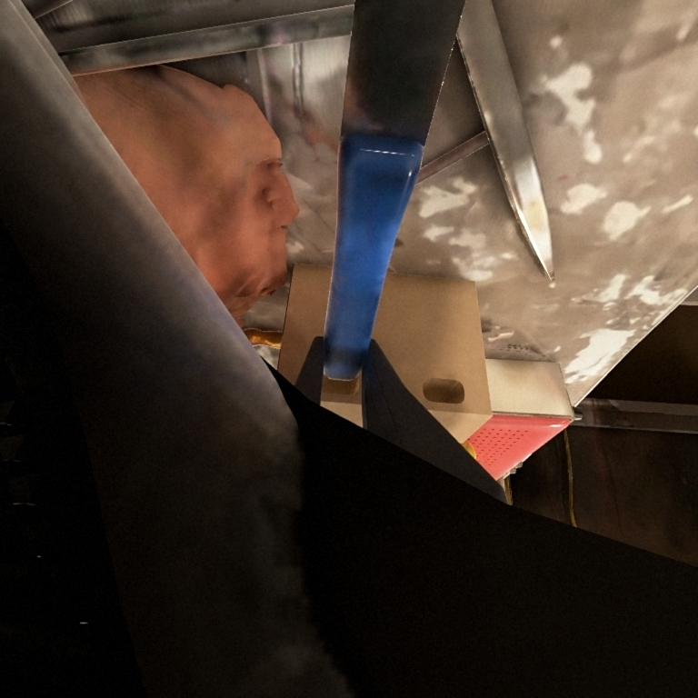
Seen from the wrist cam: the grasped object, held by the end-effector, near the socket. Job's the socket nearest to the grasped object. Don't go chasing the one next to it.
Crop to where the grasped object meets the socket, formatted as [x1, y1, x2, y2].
[270, 280, 430, 440]
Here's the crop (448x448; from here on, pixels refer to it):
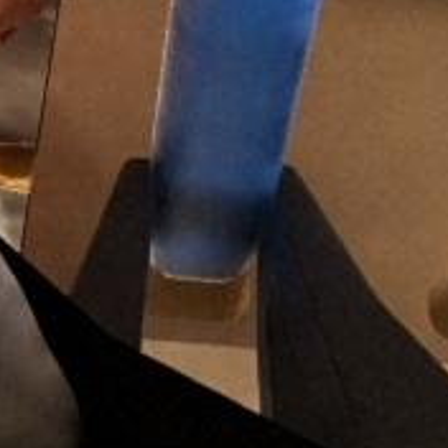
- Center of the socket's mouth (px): [190, 284]
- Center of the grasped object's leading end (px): [196, 265]
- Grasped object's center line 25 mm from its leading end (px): [213, 176]
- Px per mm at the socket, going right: 6.6
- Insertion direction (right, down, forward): [-0.09, 0.49, 0.86]
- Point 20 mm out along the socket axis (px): [200, 222]
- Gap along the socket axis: 10.7 mm
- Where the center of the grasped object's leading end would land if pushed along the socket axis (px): [191, 296]
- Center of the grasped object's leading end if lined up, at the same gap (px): [195, 253]

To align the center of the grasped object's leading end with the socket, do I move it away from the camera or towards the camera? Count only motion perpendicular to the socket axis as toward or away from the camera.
Away
